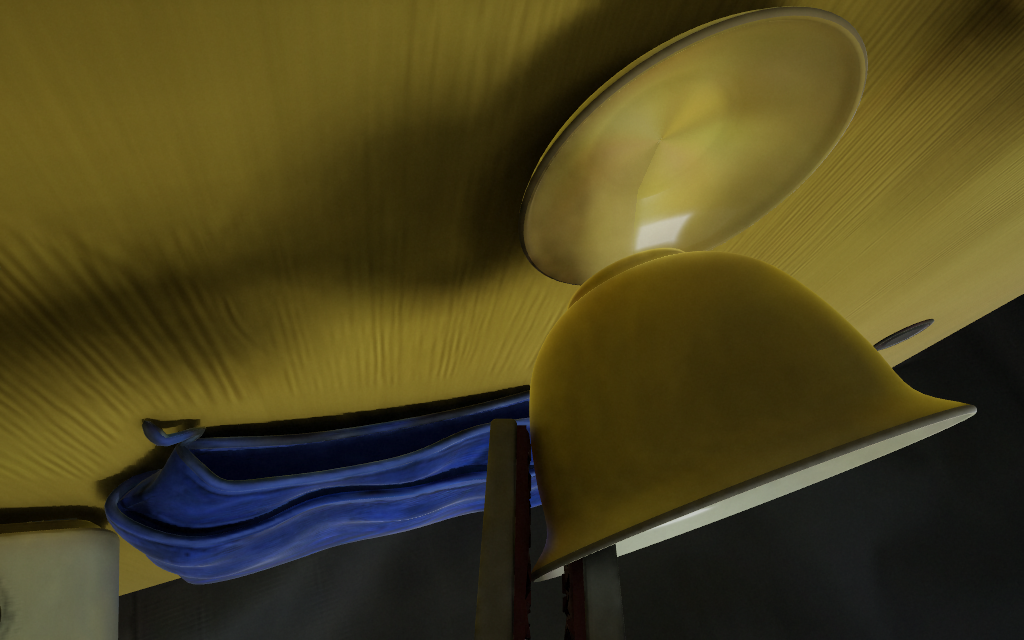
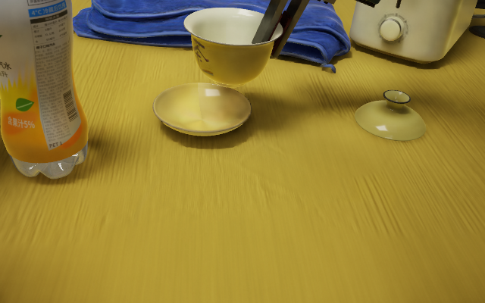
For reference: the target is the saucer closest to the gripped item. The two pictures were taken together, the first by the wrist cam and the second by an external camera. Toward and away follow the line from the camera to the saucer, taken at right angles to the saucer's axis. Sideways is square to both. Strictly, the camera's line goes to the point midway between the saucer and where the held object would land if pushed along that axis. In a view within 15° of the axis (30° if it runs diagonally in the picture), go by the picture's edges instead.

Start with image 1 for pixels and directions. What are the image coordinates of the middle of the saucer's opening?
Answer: (687, 183)
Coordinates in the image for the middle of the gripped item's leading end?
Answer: (628, 289)
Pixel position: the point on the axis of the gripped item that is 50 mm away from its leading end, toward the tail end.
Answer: (724, 481)
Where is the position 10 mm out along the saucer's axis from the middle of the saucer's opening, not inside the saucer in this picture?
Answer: (704, 211)
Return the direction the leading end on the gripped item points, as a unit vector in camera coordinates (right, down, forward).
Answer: [-0.31, -0.84, 0.45]
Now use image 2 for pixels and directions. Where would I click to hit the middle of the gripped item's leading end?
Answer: (229, 79)
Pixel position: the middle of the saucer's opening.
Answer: (202, 105)
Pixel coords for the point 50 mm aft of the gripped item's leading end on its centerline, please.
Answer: (233, 30)
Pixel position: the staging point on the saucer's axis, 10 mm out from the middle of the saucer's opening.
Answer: (202, 96)
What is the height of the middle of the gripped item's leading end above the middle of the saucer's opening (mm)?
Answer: 23.6 mm
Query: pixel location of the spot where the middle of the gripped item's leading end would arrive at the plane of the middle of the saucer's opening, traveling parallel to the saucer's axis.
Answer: (228, 100)
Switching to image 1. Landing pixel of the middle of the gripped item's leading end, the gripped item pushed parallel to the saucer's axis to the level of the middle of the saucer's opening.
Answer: (592, 218)
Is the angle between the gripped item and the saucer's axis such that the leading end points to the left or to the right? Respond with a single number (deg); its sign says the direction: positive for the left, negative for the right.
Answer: -0.1
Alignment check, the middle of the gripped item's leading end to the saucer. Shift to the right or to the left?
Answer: right
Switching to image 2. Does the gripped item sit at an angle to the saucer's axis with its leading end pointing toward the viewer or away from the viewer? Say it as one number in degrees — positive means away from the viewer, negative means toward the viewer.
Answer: 0.5
